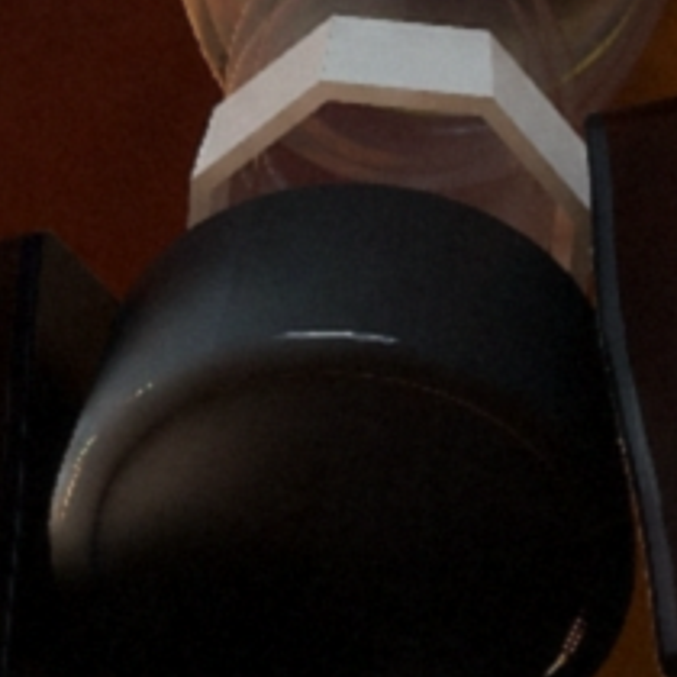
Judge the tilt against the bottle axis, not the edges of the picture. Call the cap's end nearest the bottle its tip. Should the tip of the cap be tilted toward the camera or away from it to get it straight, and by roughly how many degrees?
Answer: Away from the camera, 8°
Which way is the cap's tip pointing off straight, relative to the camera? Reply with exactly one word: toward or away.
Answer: toward
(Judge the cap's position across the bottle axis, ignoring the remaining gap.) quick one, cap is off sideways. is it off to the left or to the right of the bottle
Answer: to the left
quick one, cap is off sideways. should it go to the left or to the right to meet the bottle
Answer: to the right
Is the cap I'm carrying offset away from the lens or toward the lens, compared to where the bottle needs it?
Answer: It's offset away from the lens.
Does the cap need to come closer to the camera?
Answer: Yes.
